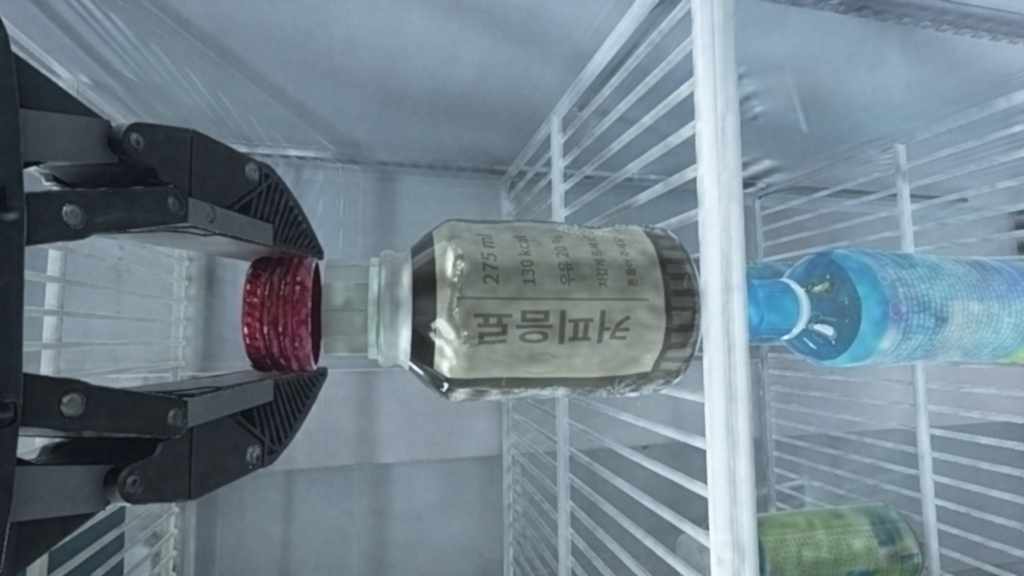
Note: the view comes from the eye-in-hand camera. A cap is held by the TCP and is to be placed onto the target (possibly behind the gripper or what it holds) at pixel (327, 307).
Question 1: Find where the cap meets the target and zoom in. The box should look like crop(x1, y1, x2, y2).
crop(180, 220, 410, 450)
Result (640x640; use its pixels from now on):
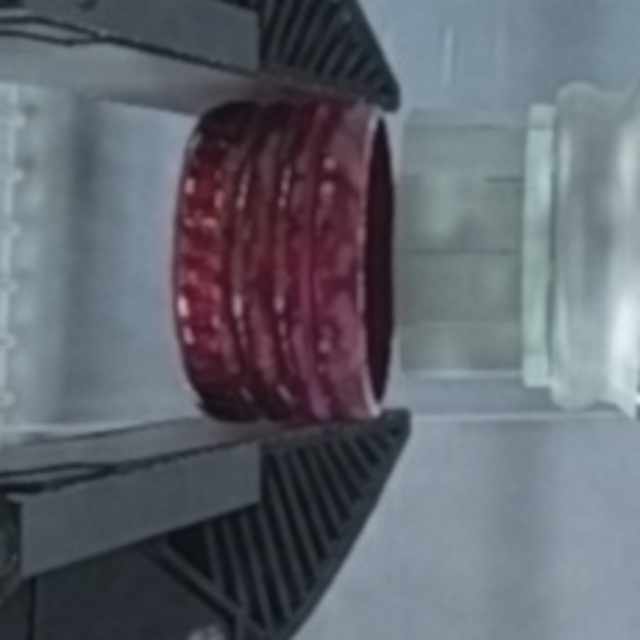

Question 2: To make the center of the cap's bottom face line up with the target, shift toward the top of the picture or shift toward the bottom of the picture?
up

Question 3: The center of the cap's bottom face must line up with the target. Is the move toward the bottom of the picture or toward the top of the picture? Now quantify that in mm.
up, 2.0 mm

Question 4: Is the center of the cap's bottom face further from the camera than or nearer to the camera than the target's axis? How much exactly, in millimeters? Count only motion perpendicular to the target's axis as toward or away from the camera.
Unclear from this view: somewhere between 14.0 mm nearer and 1.0 mm nearer. I'd look again from closer, or from another side.

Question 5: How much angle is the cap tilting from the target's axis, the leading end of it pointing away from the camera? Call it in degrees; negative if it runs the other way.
1

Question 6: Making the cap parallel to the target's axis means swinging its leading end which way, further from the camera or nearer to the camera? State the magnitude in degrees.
nearer, 1°
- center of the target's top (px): (410, 243)
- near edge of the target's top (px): (393, 243)
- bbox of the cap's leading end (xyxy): [364, 101, 398, 420]
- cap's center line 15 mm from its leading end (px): (247, 261)
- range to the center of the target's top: 18.7 cm
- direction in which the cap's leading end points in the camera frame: [0.97, 0.00, 0.26]
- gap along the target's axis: 2.6 mm
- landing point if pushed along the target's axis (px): (406, 260)
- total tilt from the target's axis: 2°
